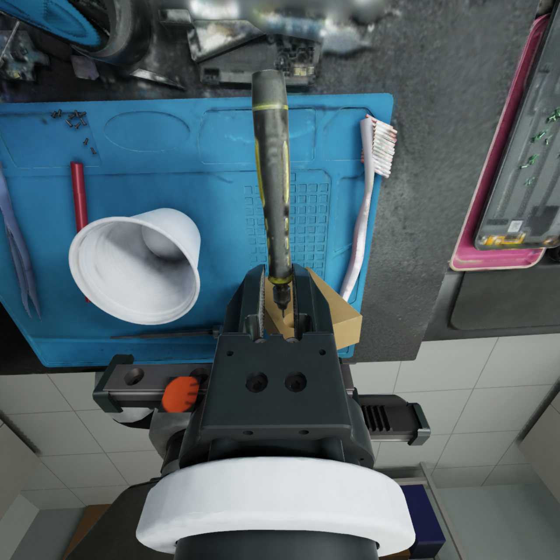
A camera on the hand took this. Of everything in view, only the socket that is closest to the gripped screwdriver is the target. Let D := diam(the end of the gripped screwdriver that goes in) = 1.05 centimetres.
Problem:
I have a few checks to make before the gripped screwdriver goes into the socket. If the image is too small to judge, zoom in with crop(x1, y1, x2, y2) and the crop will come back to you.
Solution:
crop(230, 260, 330, 360)
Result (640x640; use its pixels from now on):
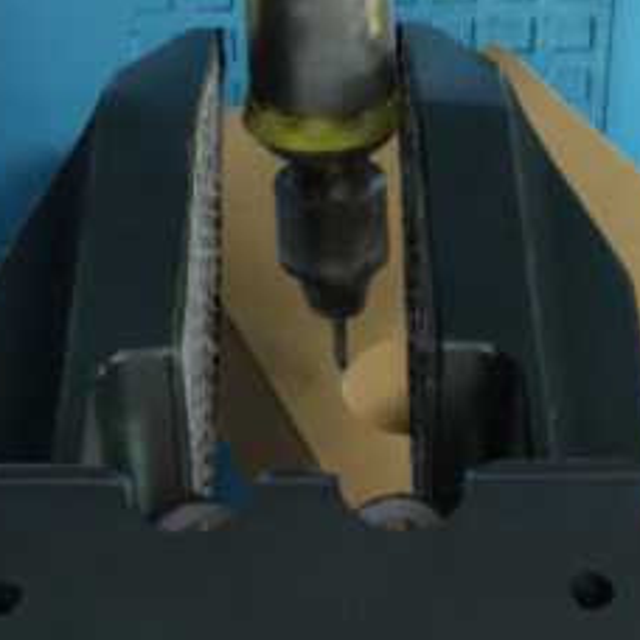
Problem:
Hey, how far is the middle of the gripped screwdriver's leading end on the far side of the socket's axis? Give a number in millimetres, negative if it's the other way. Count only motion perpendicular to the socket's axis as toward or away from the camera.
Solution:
-0.4
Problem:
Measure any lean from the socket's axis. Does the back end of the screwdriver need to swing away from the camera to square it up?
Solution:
No
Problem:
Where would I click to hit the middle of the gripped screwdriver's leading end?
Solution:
(341, 368)
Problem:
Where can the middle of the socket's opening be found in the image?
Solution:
(420, 384)
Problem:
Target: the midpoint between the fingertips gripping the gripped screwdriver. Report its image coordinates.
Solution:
(325, 42)
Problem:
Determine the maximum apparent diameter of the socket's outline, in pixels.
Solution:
158 px
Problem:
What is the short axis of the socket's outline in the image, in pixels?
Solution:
100 px
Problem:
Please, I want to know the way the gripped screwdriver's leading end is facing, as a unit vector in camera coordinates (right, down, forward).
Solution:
[0.06, 0.90, 0.44]
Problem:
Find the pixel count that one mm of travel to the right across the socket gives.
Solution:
10.2
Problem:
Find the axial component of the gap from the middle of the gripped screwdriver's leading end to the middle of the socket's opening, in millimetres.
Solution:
2.6 mm
